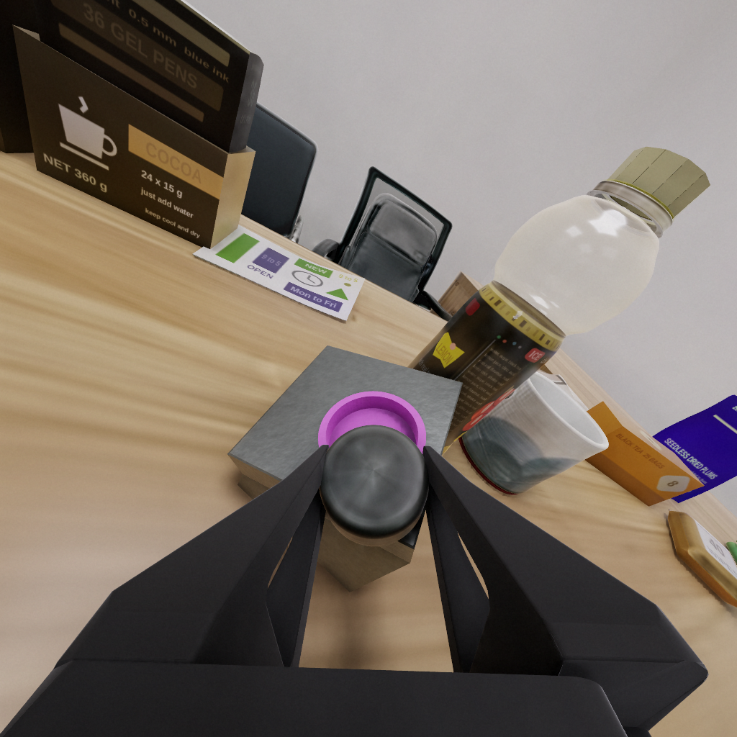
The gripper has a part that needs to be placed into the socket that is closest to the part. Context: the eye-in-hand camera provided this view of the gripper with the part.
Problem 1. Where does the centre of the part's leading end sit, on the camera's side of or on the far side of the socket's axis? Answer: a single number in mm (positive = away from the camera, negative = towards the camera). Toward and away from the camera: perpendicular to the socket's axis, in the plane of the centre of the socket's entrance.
-29.4

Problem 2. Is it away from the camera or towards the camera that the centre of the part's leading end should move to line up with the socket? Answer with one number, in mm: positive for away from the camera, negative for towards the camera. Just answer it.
29.4

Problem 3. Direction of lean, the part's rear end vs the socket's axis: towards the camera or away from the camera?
towards
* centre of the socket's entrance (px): (371, 431)
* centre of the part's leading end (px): (374, 487)
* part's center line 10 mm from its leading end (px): (373, 478)
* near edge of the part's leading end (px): (377, 547)
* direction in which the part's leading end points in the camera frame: [0.02, 0.68, 0.74]
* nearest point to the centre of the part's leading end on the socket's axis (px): (371, 427)
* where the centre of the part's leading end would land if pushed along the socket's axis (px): (374, 490)
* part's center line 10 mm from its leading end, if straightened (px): (373, 476)
